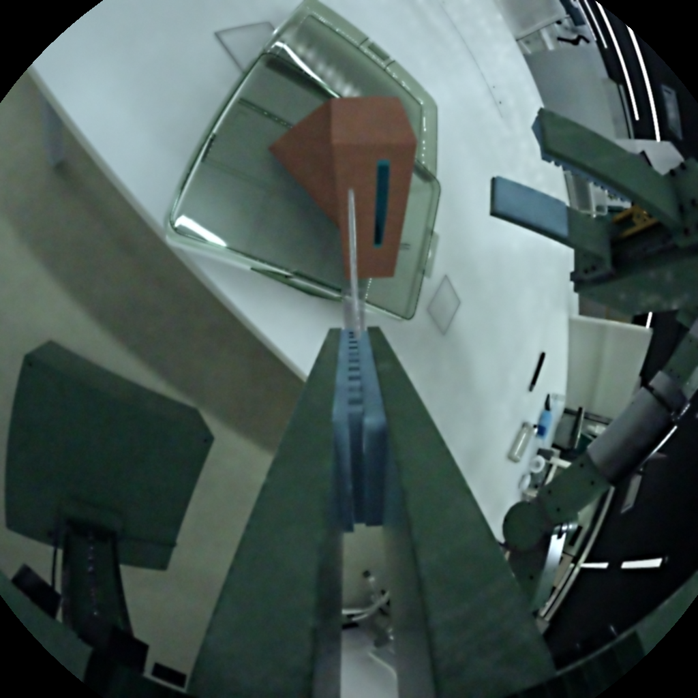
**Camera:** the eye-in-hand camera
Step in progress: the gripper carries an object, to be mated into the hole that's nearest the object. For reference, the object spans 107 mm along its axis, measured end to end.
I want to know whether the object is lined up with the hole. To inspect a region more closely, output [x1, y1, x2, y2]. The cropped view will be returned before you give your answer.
[180, 110, 450, 380]
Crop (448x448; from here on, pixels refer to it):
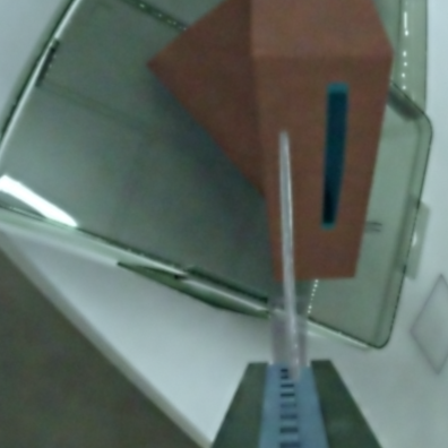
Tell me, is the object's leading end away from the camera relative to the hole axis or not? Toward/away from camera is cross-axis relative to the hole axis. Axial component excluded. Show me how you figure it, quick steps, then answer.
Leading end at x=287, y=209, hole at x=333, y=166
Gap along the axis ≈ 11.6 mm
Pushed straight in, it lands at x=285, y=178
Its miss has a component of 7.1 px away from the camera
Scale that way ≈ 2.39 px/mm
Offset = 7.1 / 2.39 = 3.0 mm
Answer: yes
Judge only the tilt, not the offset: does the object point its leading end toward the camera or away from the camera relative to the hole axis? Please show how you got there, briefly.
If it were straight, the object would be seen about 51° from end-on
It's seen about 41° from end-on
Its tail end leans 51 - 41 = 10° toward the camera, so its leading end points away from the camera
Answer: away
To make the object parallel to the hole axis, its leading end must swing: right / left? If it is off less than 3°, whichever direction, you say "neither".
neither
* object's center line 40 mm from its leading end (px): x=296, y=328
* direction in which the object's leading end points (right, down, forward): [-0.04, -0.89, 0.46]
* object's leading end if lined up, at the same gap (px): x=338, y=197
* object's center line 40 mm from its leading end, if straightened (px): x=296, y=343
